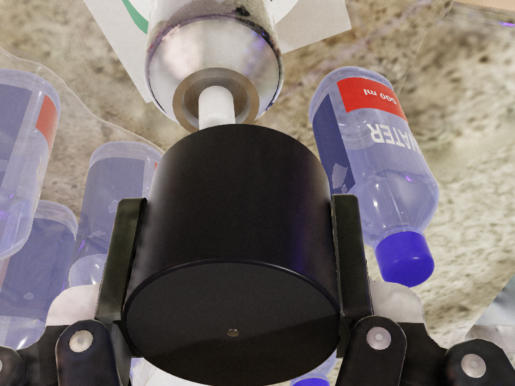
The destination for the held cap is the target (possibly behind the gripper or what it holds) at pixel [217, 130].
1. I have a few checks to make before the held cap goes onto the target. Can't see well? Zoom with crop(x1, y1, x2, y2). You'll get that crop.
crop(180, 60, 440, 320)
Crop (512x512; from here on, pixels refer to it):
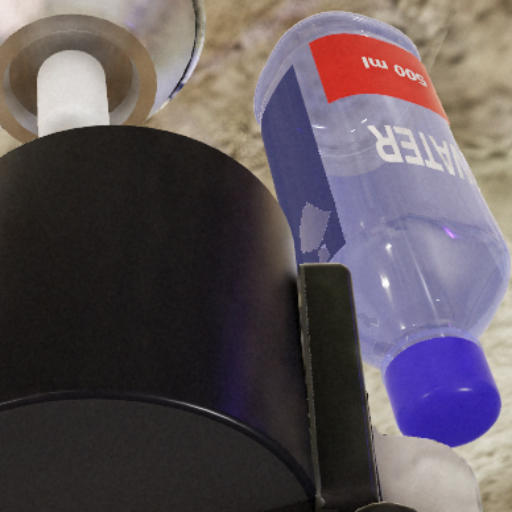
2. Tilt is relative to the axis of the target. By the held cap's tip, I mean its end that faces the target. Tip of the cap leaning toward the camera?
No
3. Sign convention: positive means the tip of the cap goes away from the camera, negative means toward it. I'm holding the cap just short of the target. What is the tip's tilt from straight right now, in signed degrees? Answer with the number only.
2
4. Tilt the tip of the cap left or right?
Left
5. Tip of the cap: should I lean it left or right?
Left.
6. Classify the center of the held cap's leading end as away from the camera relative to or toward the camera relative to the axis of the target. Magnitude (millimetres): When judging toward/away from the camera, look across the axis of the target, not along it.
Away, 0.5 mm
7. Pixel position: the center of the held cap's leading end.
(120, 265)
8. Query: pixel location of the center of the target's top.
(75, 137)
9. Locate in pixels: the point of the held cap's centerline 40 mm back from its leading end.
(106, 487)
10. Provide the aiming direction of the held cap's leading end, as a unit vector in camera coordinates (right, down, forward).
[0.02, -0.67, 0.74]
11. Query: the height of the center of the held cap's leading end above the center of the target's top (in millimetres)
30.9 mm
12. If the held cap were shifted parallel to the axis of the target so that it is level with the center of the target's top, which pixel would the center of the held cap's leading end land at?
(108, 137)
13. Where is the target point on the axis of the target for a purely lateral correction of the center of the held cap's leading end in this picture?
(82, 266)
